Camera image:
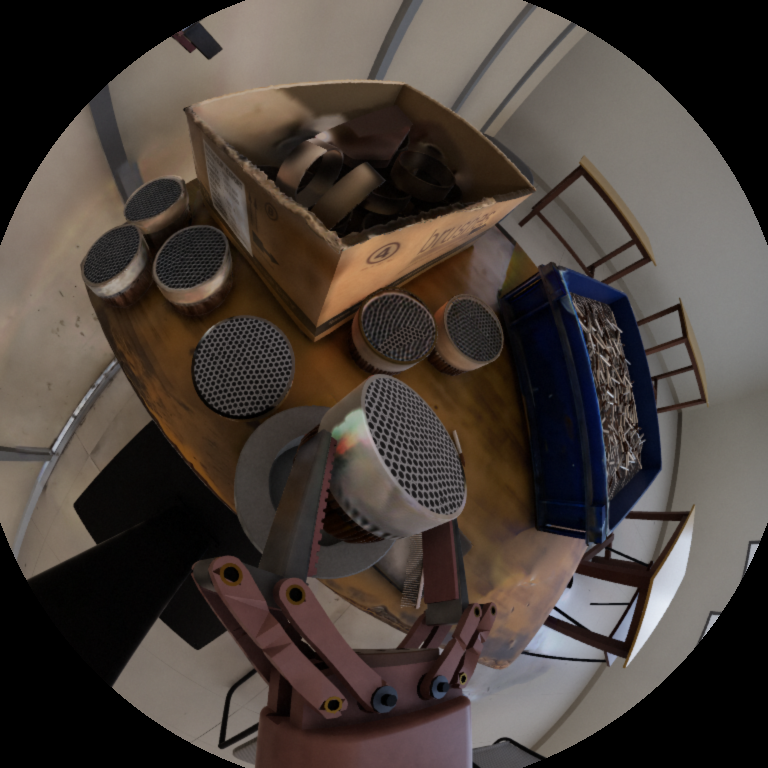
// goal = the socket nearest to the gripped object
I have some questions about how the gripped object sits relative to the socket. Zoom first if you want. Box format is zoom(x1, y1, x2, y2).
zoom(220, 330, 510, 620)
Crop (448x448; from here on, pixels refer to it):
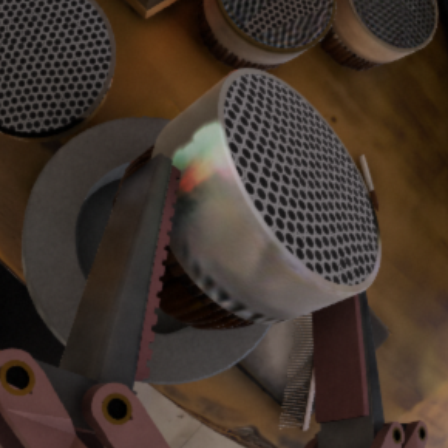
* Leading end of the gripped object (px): [194, 238]
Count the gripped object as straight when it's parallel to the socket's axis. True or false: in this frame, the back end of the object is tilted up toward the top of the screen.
True
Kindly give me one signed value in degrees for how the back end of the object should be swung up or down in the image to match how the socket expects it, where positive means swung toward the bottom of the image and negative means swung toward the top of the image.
+12°
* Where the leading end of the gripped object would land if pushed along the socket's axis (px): [170, 251]
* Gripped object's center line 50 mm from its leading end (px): [295, 180]
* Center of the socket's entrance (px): [167, 242]
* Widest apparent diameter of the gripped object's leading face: 192 px
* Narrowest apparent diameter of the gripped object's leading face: 129 px
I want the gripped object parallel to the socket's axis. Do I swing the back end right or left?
Left
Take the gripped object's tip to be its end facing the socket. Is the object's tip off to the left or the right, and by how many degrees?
The left, 18°
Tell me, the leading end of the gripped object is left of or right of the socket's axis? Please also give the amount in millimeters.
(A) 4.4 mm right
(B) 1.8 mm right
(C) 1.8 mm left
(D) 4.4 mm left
B
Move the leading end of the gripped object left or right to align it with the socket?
Left
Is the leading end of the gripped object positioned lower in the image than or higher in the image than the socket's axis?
Lower
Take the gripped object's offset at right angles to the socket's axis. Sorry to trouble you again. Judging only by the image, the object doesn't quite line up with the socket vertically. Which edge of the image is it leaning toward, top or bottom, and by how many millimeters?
Bottom, 4.0 mm
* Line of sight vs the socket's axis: 23°
